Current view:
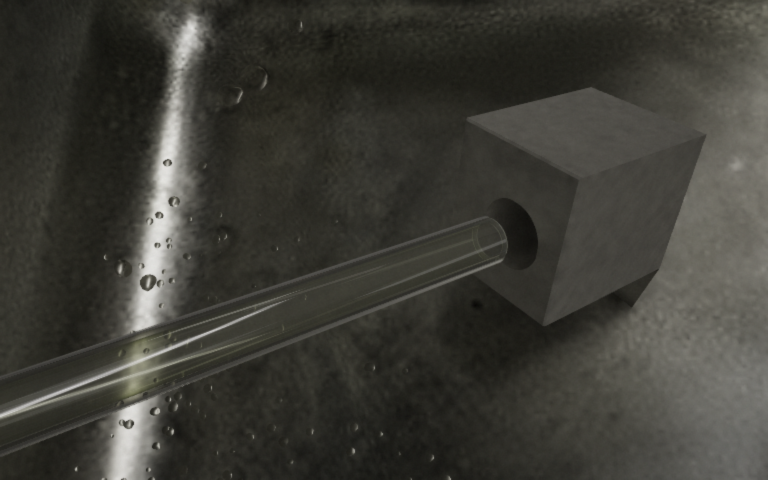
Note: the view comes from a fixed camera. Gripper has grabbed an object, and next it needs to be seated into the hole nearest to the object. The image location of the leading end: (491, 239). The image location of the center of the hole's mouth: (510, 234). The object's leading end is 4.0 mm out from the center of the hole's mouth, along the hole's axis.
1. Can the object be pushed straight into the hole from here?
Yes. It's lined up and straight, so slide it straight in.
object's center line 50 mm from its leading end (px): (281, 314)
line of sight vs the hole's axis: 48 degrees
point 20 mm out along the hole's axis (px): (438, 262)
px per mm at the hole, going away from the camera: 3.2
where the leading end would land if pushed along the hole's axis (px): (504, 234)
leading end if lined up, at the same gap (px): (496, 239)
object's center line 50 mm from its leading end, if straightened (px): (281, 319)
